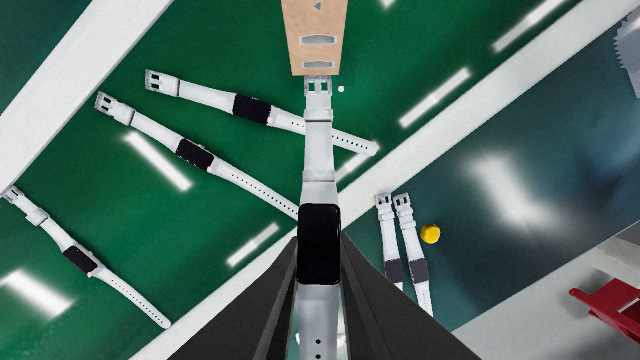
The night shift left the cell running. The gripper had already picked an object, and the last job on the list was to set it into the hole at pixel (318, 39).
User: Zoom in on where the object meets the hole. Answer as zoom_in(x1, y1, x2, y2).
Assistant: zoom_in(220, 0, 390, 170)
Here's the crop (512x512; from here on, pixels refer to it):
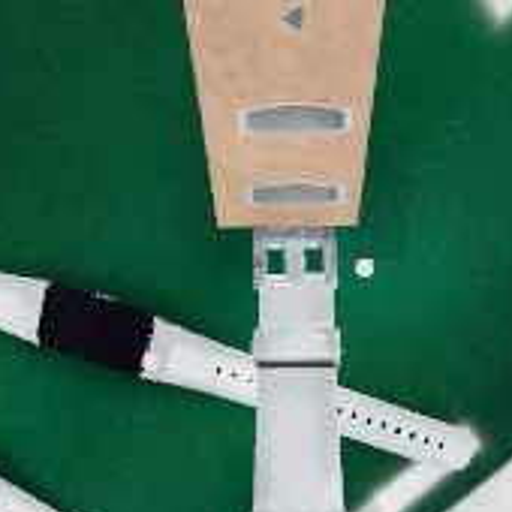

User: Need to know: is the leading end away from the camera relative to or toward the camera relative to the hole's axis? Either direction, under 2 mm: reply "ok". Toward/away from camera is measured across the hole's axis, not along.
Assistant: Away

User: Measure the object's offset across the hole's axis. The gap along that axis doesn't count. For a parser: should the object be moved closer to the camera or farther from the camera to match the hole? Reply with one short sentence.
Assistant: It should be moved closer to the camera.

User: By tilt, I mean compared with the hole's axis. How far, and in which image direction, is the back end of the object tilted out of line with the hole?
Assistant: 2° to the left

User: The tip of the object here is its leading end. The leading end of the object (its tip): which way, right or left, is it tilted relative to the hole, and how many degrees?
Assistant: Right, 2°
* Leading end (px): (294, 227)
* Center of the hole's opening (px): (295, 118)
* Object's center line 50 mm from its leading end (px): (292, 401)
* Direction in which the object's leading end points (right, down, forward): [0.00, -0.95, 0.31]
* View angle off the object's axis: 44°
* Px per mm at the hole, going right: 4.2
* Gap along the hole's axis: 18.9 mm
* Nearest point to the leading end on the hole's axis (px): (297, 179)
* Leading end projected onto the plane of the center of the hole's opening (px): (292, 170)
